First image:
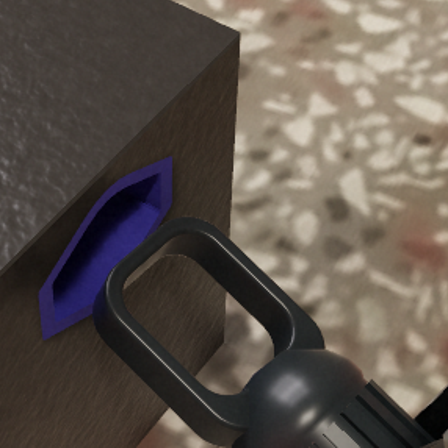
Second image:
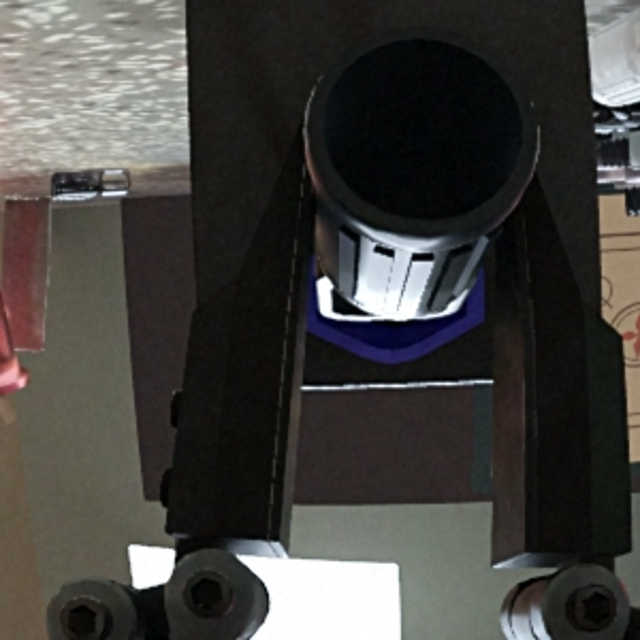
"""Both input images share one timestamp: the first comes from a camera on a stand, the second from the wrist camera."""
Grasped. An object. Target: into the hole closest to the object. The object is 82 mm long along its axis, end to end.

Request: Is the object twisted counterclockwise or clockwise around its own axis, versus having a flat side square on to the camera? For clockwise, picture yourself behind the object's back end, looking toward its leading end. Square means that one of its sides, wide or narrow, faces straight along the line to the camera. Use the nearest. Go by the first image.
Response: Clockwise
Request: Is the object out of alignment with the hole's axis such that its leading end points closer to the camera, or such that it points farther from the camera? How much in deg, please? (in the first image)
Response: 14 degrees closer
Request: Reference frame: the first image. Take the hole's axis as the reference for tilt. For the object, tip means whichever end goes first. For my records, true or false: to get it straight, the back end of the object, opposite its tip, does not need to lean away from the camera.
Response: True
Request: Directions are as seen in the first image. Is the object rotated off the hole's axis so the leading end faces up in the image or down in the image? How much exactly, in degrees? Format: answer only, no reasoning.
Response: 15 degrees up
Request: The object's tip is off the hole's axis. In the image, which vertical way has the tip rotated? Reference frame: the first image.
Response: Up
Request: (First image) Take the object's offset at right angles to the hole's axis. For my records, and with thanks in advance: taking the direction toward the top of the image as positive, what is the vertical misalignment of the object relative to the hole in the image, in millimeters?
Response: +1 mm
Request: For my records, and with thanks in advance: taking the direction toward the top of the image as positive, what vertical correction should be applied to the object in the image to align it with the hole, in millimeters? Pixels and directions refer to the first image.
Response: -1 mm
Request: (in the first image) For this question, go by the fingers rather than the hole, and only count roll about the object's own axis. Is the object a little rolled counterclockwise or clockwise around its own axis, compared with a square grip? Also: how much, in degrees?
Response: 4 degrees counterclockwise
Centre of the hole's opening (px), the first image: [109, 246]
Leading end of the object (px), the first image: [132, 255]
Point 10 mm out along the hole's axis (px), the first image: [154, 271]
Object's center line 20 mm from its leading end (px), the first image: [212, 333]
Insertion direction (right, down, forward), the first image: [-0.81, -0.42, 0.40]
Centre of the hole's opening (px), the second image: [391, 292]
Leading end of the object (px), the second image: [387, 296]
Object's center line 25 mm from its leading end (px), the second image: [394, 262]
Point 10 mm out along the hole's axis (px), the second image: [390, 297]
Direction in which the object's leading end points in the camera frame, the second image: [0.01, 0.33, 0.94]
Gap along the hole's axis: 5 mm
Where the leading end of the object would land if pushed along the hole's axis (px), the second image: [388, 293]
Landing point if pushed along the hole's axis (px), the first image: [111, 243]
